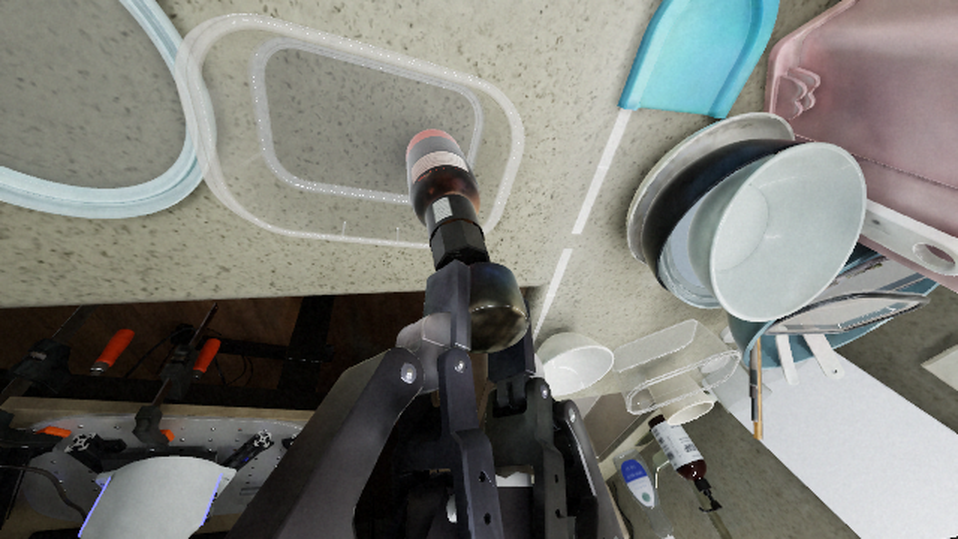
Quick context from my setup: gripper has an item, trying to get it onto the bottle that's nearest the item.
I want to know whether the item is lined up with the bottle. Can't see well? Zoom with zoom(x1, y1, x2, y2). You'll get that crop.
zoom(380, 190, 550, 360)
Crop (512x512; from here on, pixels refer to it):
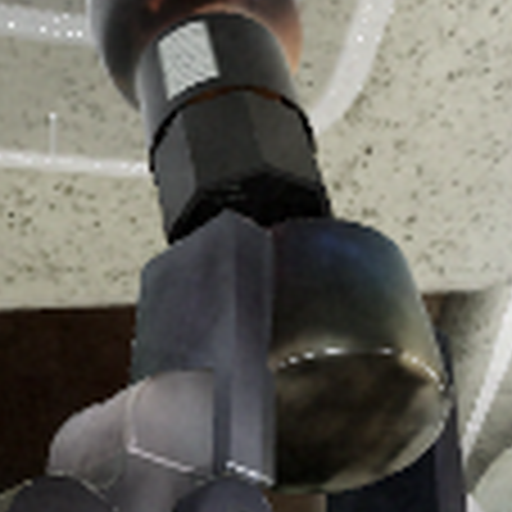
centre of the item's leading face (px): (304, 297)
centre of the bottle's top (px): (255, 236)
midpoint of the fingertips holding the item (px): (302, 295)
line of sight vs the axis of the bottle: 41.5°
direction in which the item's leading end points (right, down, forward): [-0.17, -0.68, 0.71]
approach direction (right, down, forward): [-0.21, -0.64, 0.74]
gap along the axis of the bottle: 11.9 mm
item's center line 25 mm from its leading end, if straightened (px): (343, 425)
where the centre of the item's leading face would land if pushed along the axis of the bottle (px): (288, 246)
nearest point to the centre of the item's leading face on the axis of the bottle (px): (269, 287)
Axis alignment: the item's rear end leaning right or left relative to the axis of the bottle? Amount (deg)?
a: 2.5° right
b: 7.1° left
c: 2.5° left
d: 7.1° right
c
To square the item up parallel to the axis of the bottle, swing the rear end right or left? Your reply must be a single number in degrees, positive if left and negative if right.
-2.5
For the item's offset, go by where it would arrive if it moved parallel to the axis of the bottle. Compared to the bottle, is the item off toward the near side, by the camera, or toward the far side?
Toward the far side, 4.2 mm.
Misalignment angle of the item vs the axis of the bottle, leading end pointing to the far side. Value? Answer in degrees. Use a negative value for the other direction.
-2.0
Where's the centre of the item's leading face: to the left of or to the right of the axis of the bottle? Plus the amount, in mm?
right, 4.7 mm
